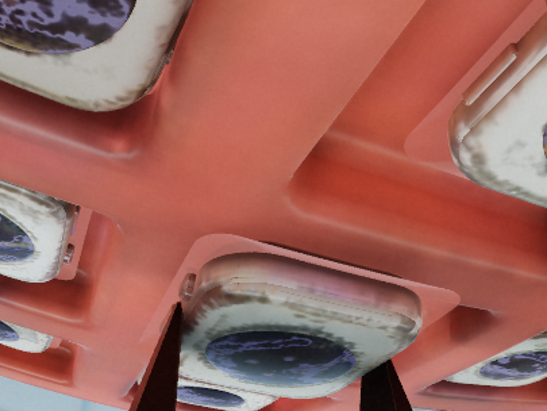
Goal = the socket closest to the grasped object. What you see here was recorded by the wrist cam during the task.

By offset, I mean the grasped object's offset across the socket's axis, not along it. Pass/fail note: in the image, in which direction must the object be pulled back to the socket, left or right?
Right

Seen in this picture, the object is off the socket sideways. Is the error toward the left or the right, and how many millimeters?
Toward the left, 7.0 mm

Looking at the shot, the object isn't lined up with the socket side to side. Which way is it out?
Left

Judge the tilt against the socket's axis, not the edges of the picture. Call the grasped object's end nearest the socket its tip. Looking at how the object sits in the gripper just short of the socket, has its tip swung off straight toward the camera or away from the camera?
Its tip has swung 4° away from the camera.

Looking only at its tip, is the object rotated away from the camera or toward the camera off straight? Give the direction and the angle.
Away from the camera, 4°

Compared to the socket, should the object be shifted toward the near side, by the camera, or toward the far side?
Toward the far side, 21.0 mm.
